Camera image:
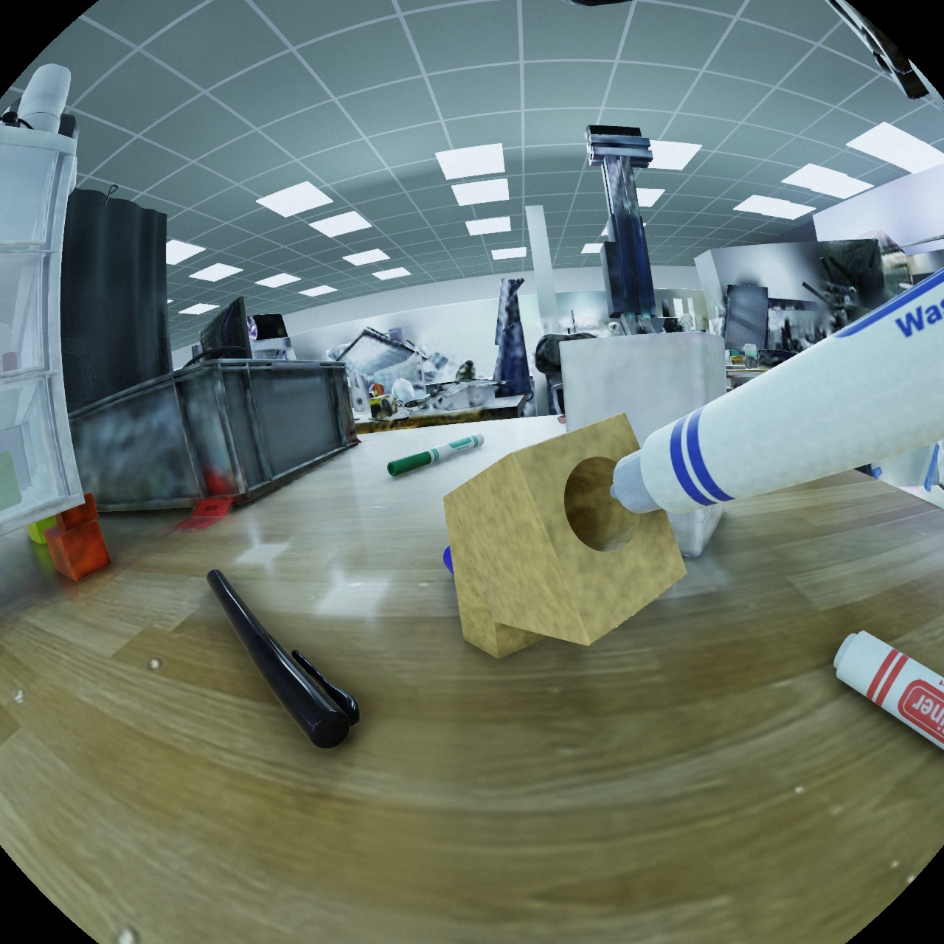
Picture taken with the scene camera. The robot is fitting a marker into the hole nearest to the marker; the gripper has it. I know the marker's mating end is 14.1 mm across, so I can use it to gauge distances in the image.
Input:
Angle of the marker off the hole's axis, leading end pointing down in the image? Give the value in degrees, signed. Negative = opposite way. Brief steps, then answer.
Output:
Leading end at (613, 492)
50 mm back along its center line: (848, 399)
If it were straight, that would be at (858, 408)
The difference has a component of 11.1 px up in the image
At about 9.02 px/mm, that's 11.1 / 9.02 = 1.2 mm
Its back end leans asin(1.2 / 50) = 1° that way, so its leading end points down in the image
=> 1

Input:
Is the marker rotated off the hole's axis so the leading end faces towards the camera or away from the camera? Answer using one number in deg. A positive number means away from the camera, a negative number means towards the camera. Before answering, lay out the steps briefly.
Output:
If it were straight, the marker would be seen about 40° from end-on
It's seen about 36° from end-on
Its back end leans 40 - 36 = 4° towards the camera, so its leading end points away from the camera
=> 4

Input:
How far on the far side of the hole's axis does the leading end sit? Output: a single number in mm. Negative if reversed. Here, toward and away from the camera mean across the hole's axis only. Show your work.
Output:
Leading end at (613, 492), hole at (605, 503)
Gap along the axis ≈ 2.1 mm
Pushed straight in, it lands at (606, 494)
Its miss has a component of 4.2 px away from the camera
Scale that way ≈ 3.88 px/mm
Offset = 4.2 / 3.88 = 1.1 mm
=> 1.1

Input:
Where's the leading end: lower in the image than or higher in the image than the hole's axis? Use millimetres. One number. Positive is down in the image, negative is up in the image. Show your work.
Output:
Leading end at (613, 492), hole at (605, 503)
Gap along the axis ≈ 2.1 mm
Pushed straight in, it lands at (606, 494)
Its miss has a component of 8.4 px up in the image
Scale that way ≈ 5.0 px/mm
Offset = 8.4 / 5.0 = 1.7 mm
=> -1.7
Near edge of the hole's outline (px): (566, 514)
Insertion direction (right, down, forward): [-0.32, 0.22, 0.92]
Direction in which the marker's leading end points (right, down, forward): [-0.26, 0.24, 0.94]
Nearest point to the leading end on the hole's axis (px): (611, 501)
